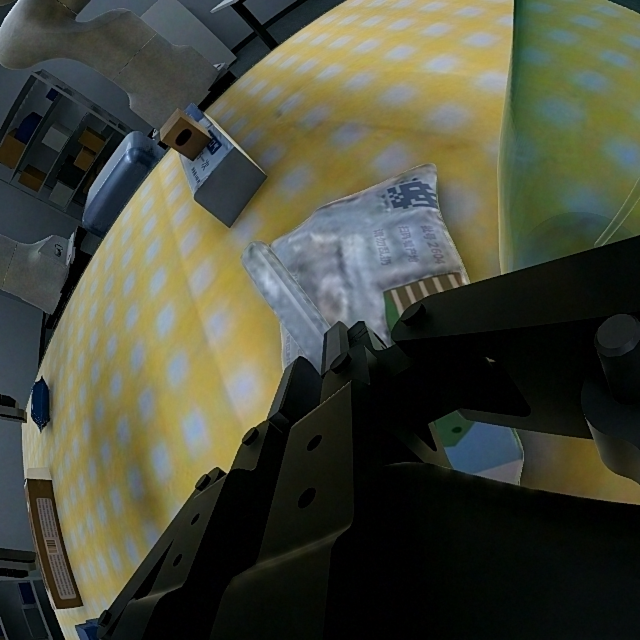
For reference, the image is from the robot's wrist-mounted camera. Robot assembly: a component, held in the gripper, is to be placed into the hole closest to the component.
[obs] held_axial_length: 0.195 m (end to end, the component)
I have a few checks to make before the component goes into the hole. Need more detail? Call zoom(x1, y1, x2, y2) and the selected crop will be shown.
zoom(130, 120, 400, 390)
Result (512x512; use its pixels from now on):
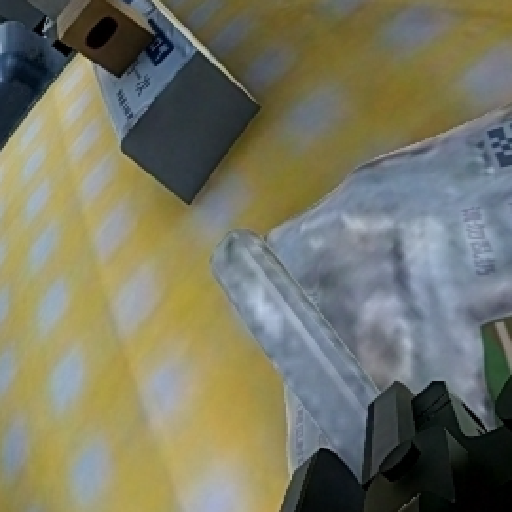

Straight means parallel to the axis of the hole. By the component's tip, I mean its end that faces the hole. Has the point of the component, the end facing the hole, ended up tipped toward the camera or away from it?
Toward the camera

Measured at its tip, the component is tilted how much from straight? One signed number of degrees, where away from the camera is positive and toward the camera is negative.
-12°

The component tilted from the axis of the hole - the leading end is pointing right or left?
left
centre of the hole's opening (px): (101, 33)
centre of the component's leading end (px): (225, 238)
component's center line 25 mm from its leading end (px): (278, 317)

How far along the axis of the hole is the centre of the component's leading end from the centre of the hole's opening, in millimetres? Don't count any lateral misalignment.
Unclear from this far: about 166 to 196 mm. A closer look would settle it.
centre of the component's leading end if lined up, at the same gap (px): (182, 257)
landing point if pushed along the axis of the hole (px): (123, 24)
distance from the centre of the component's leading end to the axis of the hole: 10.8 mm
